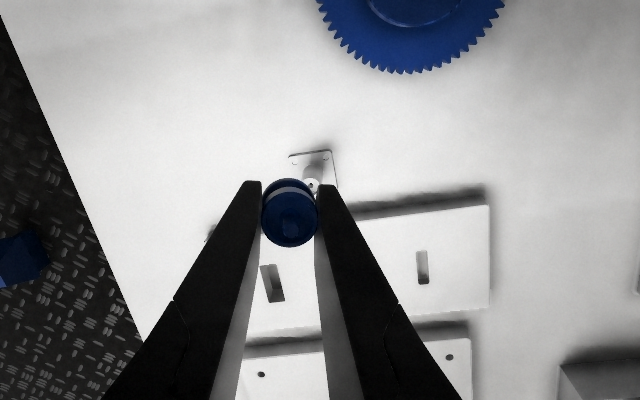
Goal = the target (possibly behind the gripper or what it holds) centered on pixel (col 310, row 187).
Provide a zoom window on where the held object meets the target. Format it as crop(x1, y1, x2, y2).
crop(200, 120, 390, 310)
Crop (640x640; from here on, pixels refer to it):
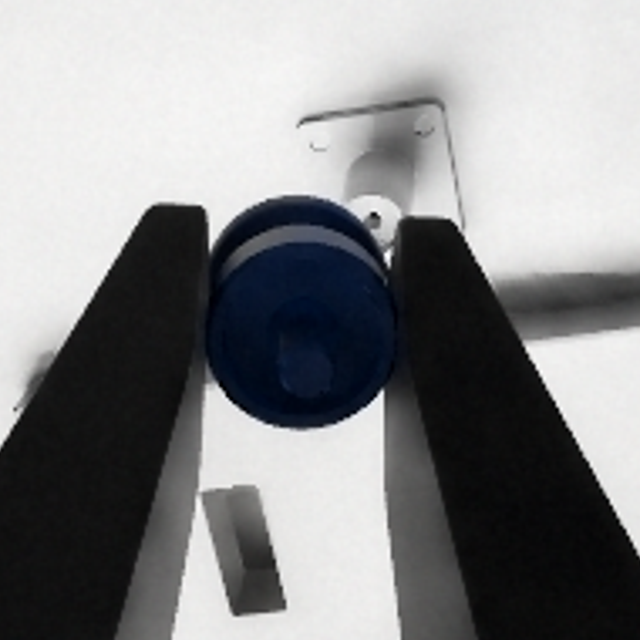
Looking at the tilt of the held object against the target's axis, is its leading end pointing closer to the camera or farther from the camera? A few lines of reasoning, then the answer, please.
If it were straight, the held object would be seen about 25° from end-on
It's seen about 15° from end-on
Its back end leans 25 - 15 = 10° closer to the camera, so its leading end points farther from the camera
Final answer: farther
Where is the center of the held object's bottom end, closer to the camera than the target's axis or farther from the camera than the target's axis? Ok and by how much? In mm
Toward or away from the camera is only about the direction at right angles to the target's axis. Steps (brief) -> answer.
Leading end at [296, 284], target at [371, 229]
Gap along the axis ≈ 36.1 mm
Pushed straight on, it lands at [338, 148]
Its miss has a component of 70.5 px closer to the camera
Scale that way ≈ 8.84 px/mm
Offset = 70.5 / 8.84 = 8.0 mm
Final answer: closer, 8.0 mm
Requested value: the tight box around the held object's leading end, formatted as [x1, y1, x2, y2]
[203, 193, 387, 371]
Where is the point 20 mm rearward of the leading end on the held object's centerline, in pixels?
[306, 360]
